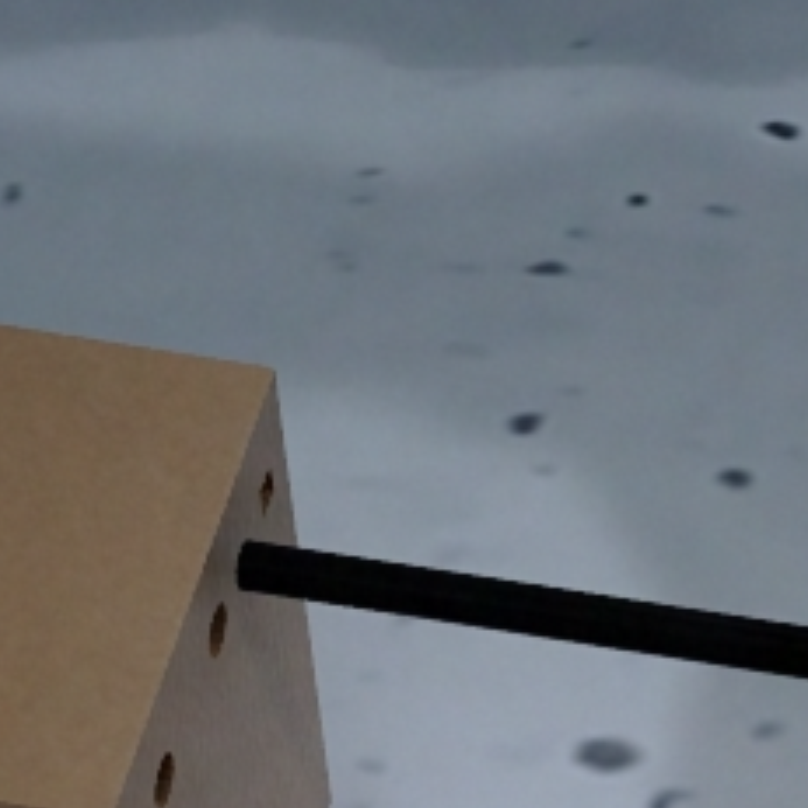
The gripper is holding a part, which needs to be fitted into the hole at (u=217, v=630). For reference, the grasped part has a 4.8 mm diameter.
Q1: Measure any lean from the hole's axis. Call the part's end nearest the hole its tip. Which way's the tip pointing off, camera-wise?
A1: Away from the camera.
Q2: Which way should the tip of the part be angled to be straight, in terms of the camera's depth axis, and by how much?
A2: Toward the camera, 3°
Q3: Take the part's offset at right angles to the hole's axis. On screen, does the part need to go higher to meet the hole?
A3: No
